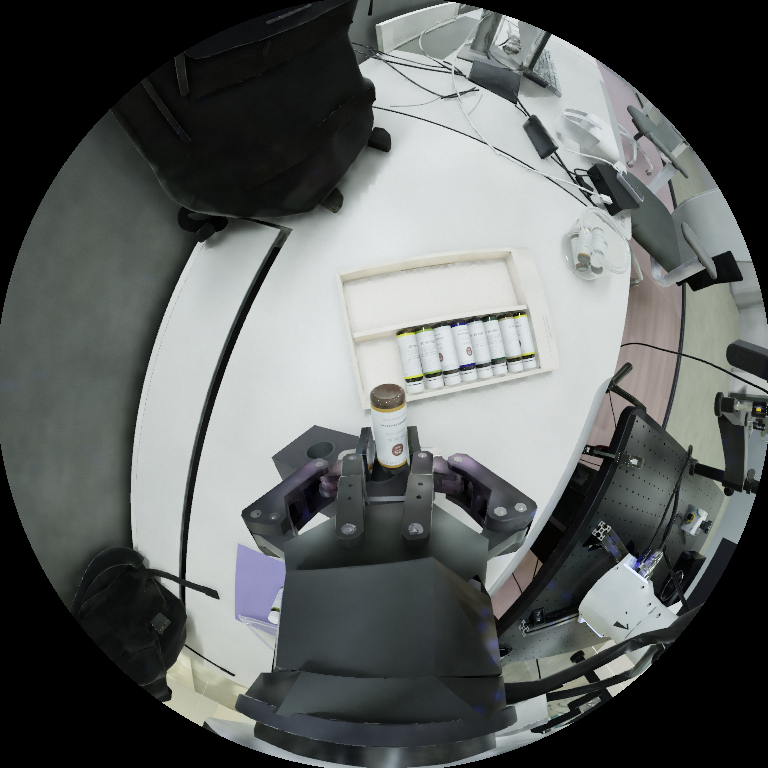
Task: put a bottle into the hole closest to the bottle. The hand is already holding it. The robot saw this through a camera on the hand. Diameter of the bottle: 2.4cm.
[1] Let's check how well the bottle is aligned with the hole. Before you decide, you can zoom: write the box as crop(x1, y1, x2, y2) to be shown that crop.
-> crop(320, 370, 470, 520)
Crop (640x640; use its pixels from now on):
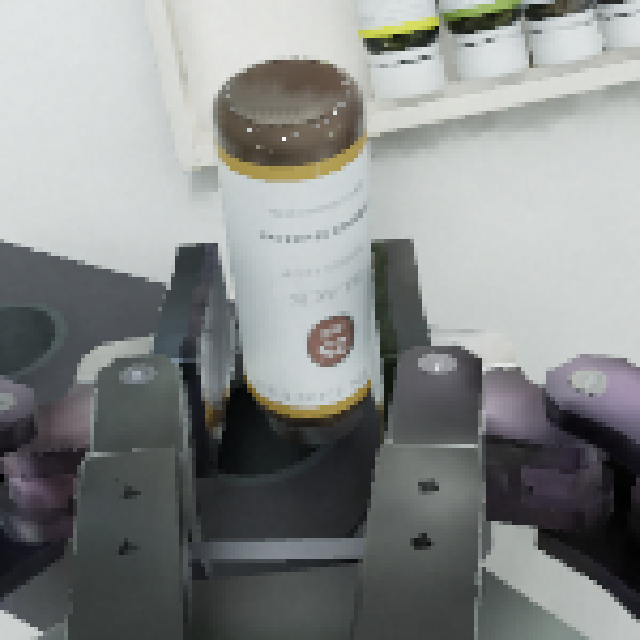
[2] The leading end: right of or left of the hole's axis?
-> right
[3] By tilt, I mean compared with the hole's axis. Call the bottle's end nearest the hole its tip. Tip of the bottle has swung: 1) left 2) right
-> 1
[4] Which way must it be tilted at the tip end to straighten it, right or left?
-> right
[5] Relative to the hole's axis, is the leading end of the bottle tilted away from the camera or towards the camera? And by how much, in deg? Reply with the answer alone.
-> away, 8 degrees
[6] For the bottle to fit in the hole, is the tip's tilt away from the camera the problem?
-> Yes
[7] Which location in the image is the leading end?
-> [314, 409]
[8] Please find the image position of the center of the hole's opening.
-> [259, 426]
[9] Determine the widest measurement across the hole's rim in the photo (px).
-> 142 px
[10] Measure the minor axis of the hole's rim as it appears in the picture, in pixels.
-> 91 px
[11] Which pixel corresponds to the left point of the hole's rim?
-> [189, 440]
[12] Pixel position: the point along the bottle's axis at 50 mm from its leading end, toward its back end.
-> [296, 204]
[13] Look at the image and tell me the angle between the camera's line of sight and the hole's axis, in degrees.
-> 49 degrees
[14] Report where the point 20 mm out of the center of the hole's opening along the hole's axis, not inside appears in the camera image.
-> [241, 345]
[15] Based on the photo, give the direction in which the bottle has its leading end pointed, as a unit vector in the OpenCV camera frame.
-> [0.08, 0.85, 0.51]
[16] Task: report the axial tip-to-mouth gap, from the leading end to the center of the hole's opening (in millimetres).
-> 2.2 mm
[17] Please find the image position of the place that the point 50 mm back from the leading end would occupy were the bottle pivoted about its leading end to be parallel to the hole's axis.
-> [270, 184]
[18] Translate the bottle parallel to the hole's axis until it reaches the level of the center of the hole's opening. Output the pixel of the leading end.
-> [315, 417]
